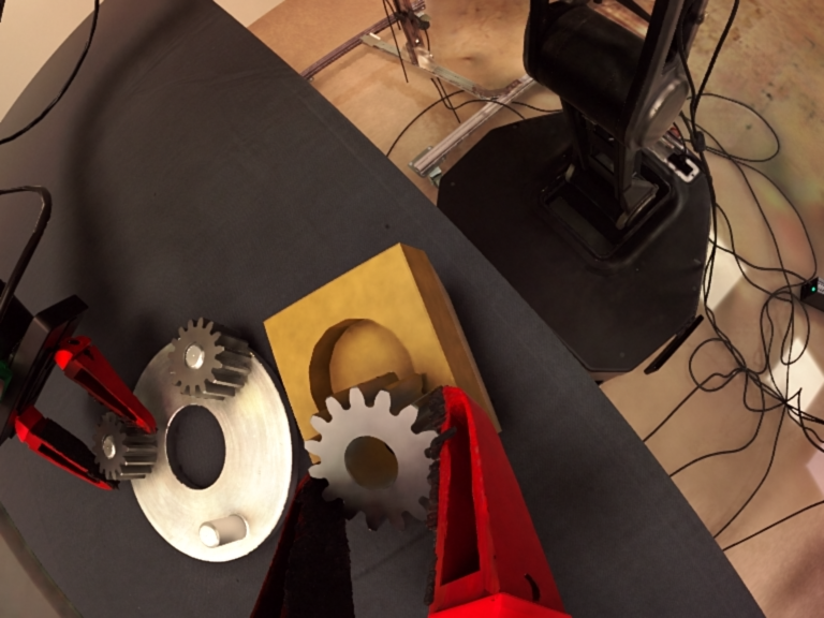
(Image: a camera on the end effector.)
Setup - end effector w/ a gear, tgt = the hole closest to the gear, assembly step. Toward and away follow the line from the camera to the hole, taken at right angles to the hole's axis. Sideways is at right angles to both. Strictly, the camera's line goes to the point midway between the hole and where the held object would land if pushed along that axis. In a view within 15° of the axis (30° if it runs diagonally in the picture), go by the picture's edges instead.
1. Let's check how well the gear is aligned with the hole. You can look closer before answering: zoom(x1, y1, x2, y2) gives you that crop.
zoom(180, 178, 620, 618)
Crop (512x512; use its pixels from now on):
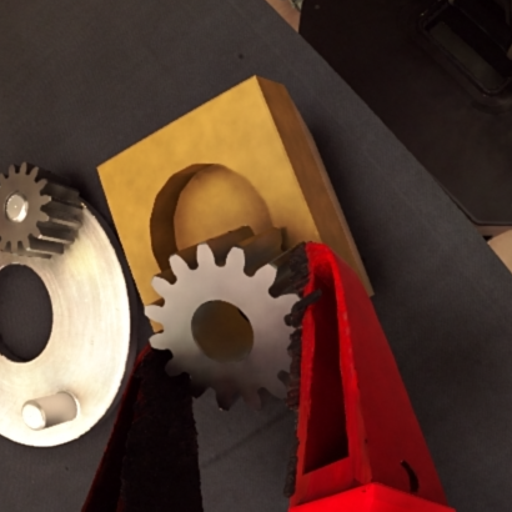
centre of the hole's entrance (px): (207, 237)
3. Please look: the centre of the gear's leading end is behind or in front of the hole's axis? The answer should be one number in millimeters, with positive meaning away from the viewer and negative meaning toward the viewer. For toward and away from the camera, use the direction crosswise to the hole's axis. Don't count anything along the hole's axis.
-11.2
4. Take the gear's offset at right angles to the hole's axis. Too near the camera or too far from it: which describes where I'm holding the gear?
Too near the camera.
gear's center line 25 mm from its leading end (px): (222, 332)
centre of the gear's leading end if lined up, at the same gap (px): (198, 239)
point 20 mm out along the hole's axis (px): (167, 247)
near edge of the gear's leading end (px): (330, 273)
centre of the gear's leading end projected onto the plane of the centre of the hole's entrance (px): (268, 296)
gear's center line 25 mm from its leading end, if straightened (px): (213, 328)
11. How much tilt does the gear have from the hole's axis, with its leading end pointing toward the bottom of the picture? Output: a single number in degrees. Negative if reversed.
-3
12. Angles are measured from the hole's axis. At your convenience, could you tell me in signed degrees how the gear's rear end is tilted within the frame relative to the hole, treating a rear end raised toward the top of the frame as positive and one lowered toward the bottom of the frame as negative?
-3°
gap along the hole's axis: 5.0 mm
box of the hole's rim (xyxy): [150, 163, 275, 308]
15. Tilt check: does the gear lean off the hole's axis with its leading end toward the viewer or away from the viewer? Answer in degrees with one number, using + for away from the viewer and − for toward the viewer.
+4
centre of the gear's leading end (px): (261, 300)
